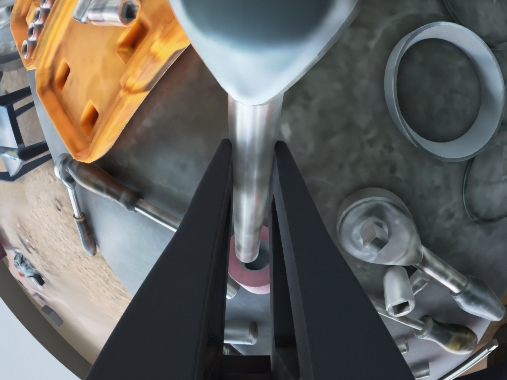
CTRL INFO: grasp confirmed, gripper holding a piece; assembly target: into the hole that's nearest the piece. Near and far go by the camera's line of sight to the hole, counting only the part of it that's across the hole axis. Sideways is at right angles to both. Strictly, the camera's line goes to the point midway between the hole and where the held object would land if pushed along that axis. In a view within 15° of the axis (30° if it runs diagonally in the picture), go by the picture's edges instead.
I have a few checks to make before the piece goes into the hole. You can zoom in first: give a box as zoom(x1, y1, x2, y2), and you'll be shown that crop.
zoom(190, 180, 290, 280)
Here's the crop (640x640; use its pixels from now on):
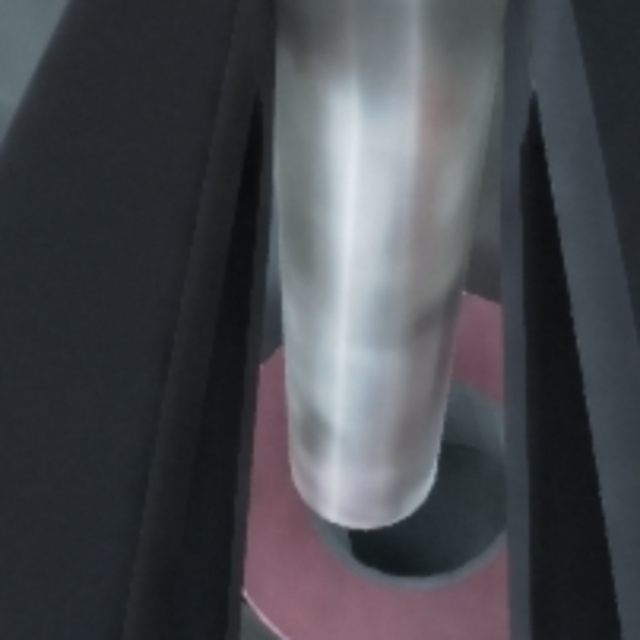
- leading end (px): (363, 468)
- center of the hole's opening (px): (416, 479)
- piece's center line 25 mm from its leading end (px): (370, 335)
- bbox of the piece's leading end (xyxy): [291, 404, 435, 535]
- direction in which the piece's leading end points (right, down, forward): [-0.05, 0.62, 0.79]
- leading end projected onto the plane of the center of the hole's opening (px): (369, 479)
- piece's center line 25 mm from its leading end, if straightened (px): (311, 376)

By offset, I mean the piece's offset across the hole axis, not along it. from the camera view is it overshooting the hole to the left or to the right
to the left

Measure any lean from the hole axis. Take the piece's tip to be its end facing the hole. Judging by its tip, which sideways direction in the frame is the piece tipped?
Left

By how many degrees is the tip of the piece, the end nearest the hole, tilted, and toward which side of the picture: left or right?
11.9° to the left

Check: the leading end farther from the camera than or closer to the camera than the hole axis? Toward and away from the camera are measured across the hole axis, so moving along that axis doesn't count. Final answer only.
farther

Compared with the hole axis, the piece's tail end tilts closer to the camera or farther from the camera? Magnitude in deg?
2.6 deg farther
